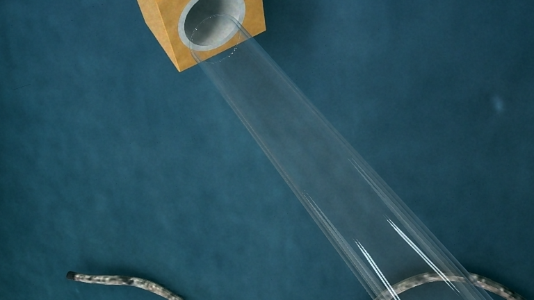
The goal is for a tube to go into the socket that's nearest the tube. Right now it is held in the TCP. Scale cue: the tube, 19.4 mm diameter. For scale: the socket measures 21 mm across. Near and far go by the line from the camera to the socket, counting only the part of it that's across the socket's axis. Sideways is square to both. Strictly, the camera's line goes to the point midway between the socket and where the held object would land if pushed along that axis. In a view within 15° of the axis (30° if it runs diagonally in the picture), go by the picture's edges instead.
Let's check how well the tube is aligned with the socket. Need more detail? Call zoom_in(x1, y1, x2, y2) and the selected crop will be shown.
zoom_in(130, 0, 390, 260)
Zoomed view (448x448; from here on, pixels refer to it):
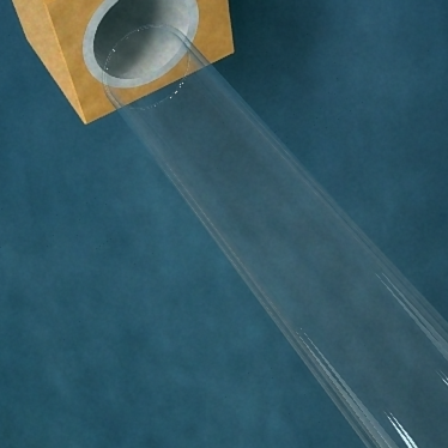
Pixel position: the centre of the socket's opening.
[142, 34]
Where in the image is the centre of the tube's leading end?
[147, 67]
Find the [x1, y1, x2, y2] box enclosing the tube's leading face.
[100, 22, 191, 110]
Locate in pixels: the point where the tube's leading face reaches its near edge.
[121, 36]
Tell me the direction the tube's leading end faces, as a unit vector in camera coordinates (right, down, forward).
[-0.48, -0.64, 0.60]
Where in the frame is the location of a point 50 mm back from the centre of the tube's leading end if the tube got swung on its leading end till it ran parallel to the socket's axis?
[283, 242]
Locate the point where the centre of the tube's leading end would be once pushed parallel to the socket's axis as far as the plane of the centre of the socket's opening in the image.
[134, 51]
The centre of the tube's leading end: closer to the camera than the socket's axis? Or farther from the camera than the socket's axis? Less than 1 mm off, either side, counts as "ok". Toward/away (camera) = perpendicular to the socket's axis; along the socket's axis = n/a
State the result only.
Farther
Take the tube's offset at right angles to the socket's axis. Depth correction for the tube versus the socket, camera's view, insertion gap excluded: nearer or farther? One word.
nearer
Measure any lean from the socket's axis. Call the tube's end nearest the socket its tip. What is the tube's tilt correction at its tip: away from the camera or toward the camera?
The tip needs 6.0° toward the camera.
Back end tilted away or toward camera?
toward
